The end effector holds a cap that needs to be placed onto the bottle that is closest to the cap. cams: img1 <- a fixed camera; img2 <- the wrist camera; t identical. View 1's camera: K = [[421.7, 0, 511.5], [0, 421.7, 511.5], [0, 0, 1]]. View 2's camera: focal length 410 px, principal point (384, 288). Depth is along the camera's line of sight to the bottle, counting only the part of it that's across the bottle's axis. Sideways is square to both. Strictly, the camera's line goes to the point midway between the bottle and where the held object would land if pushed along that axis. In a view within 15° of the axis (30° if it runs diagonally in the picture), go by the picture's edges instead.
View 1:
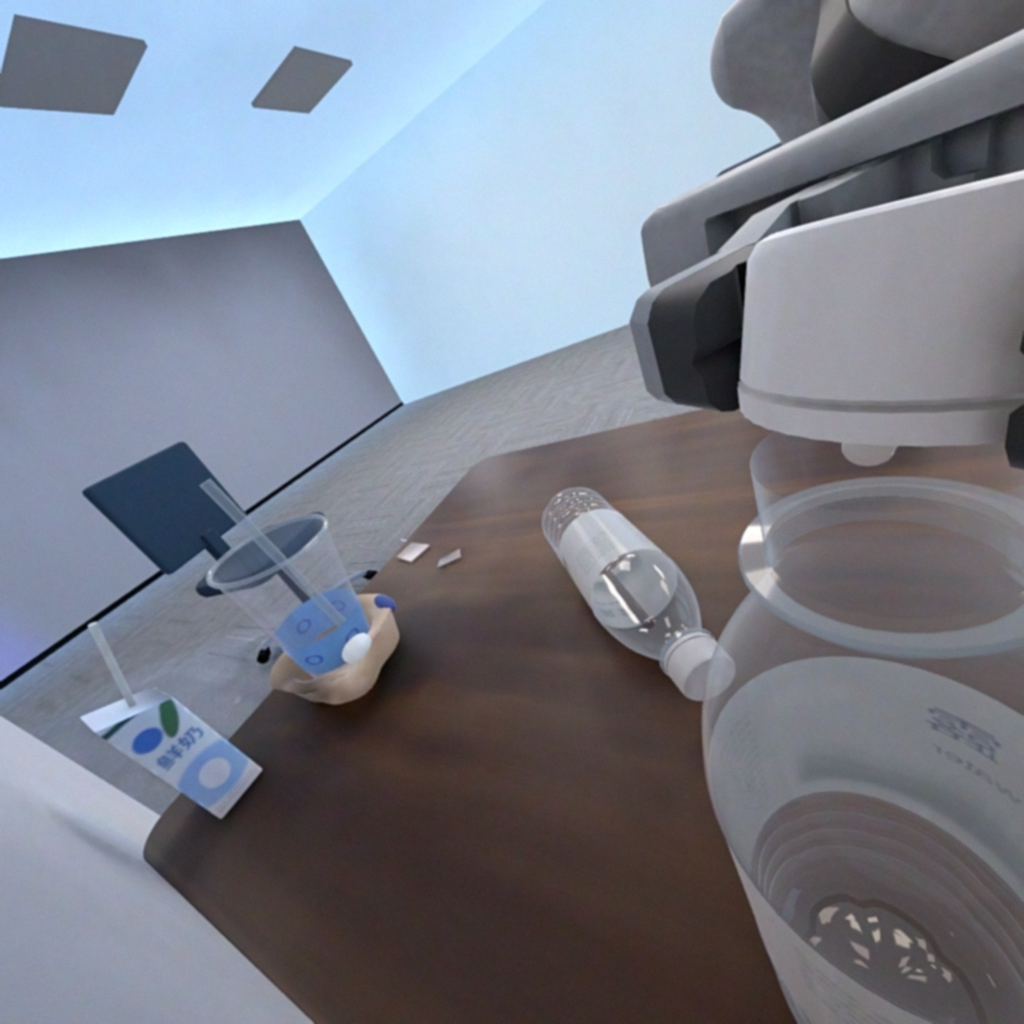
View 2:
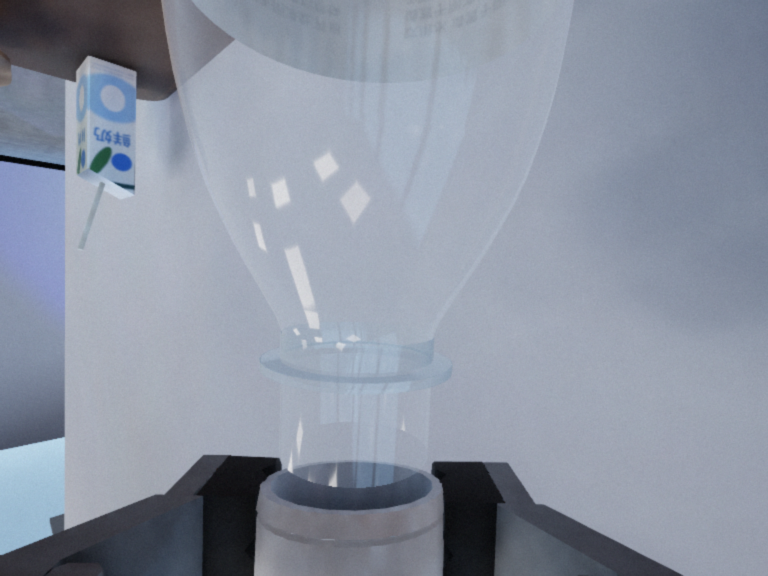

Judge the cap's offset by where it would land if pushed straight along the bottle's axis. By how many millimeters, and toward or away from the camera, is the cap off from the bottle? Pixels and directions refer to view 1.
2 mm away from the camera.

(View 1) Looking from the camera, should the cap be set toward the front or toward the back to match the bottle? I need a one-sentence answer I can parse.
It should be set toward the front.

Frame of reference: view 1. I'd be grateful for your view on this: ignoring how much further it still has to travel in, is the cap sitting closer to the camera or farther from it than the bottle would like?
farther

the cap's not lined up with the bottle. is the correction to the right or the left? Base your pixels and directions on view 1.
to the left

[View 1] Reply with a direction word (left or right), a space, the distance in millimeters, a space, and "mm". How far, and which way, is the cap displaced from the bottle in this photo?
right 2 mm

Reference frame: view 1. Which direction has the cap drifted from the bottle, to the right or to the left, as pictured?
It has drifted to the right.

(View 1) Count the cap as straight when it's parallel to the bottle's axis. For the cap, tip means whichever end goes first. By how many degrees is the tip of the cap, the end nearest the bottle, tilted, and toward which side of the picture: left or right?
8° to the left

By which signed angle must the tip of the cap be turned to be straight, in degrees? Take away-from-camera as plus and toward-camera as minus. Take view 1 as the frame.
+10°

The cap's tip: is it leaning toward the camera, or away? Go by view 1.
toward
